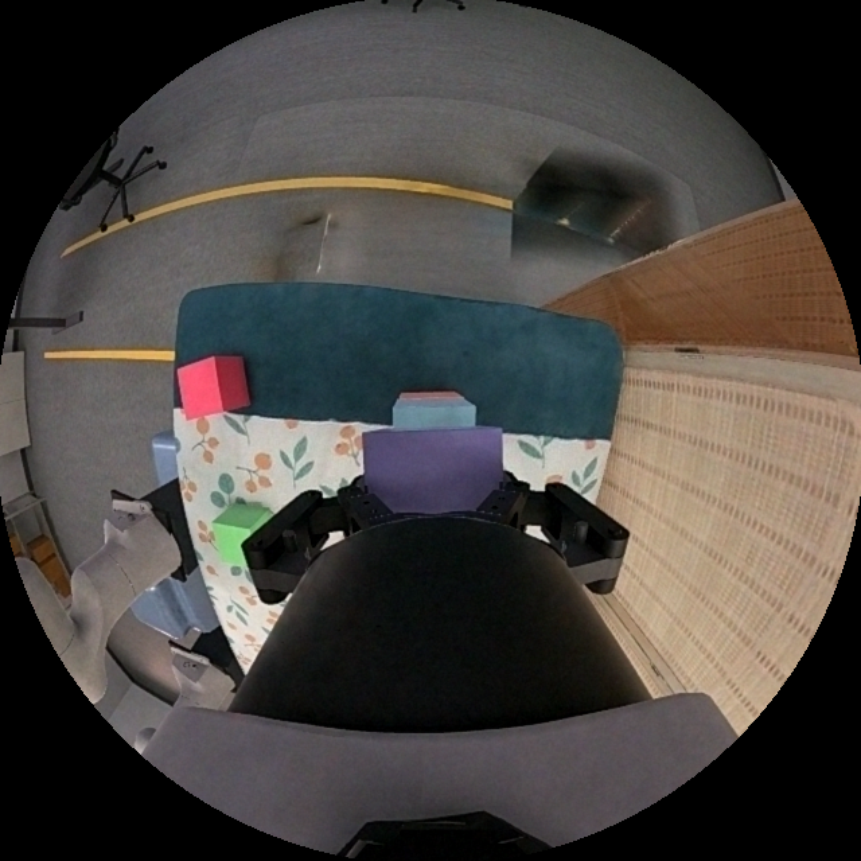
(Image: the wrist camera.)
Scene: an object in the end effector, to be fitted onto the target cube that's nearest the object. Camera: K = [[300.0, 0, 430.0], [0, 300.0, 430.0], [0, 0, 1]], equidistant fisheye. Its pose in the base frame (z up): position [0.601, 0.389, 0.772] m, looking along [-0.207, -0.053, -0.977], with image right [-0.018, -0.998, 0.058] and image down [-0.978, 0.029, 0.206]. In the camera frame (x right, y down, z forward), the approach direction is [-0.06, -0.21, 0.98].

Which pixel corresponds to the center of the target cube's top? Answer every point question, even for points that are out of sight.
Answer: (435, 447)
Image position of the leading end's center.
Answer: (433, 475)
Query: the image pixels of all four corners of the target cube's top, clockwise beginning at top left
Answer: (392, 407), (476, 405), (474, 484), (396, 487)
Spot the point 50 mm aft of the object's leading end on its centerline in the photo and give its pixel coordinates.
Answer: (433, 490)
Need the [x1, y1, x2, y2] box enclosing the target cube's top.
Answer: [392, 405, 476, 487]
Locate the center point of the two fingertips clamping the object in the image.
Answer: (433, 480)
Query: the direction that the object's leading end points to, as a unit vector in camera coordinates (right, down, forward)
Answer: [0.01, -0.03, 1.00]
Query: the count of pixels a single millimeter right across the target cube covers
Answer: 1.2
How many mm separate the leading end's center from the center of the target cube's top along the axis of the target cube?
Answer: Unclear at this size: about 36 to 63 mm. A closer look would help.
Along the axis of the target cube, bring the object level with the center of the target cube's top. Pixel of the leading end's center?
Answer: (430, 458)
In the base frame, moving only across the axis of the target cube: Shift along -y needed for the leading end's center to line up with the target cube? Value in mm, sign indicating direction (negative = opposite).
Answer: 4.1
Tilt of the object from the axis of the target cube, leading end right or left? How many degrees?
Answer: right, 2 degrees
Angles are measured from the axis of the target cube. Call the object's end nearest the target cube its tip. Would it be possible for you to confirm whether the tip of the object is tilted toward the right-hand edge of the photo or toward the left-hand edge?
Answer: It is tilted toward the right-hand edge.
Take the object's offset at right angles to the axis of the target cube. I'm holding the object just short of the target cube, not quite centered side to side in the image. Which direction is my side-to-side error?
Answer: Leftward.
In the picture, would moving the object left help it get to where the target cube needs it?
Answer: No
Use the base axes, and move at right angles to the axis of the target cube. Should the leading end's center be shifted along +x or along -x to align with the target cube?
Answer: +x
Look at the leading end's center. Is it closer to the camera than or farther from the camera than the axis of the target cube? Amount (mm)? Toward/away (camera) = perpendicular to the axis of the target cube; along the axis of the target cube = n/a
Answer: farther, 8.9 mm
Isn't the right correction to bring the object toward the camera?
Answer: Yes
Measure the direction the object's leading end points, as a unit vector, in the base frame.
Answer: [-0.18, -0.07, -0.98]
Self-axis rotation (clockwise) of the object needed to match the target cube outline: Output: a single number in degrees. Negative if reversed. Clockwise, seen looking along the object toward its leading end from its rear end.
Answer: 1
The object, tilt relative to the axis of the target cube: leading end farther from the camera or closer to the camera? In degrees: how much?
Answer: farther, 11 degrees
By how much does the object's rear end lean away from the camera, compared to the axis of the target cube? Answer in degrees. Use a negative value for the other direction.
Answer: -11
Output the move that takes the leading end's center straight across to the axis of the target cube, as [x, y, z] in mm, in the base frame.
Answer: [10.0, -4.1, 0.0]
